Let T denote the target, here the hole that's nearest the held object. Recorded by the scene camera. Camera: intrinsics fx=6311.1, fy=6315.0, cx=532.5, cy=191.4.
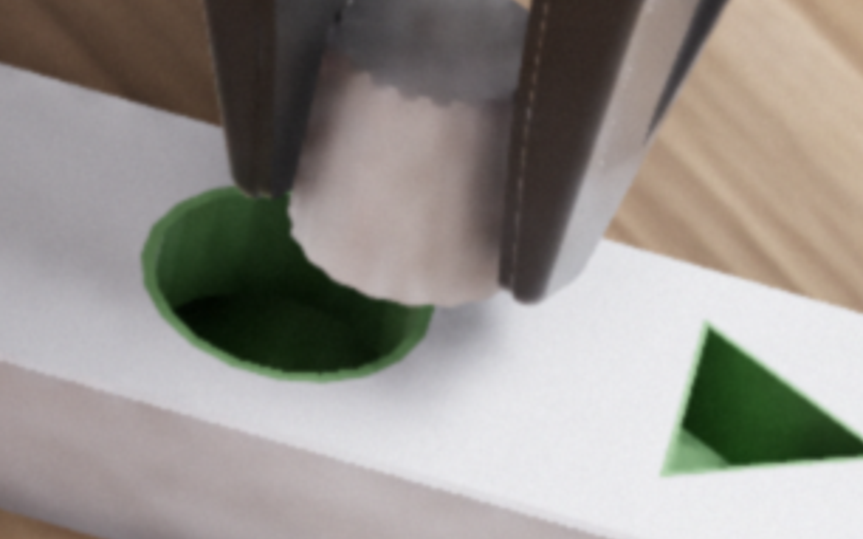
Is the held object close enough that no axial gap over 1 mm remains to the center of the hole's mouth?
no
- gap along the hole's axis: 10.2 mm
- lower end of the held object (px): (416, 226)
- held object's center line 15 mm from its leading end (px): (442, 49)
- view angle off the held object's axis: 52.7°
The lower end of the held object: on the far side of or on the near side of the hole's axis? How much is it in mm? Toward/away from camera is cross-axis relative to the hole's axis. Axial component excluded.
near side, 3.1 mm
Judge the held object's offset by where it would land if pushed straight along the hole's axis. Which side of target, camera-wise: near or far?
Near.
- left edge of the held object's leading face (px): (289, 203)
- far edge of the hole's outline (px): (309, 197)
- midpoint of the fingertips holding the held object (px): (415, 241)
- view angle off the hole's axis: 49.8°
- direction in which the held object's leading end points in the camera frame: [-0.13, 0.79, 0.60]
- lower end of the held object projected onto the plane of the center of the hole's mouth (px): (389, 336)
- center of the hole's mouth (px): (288, 281)
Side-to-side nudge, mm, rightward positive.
-7.7 mm
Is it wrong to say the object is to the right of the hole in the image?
No
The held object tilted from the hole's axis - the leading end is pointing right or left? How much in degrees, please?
right, 4.6°
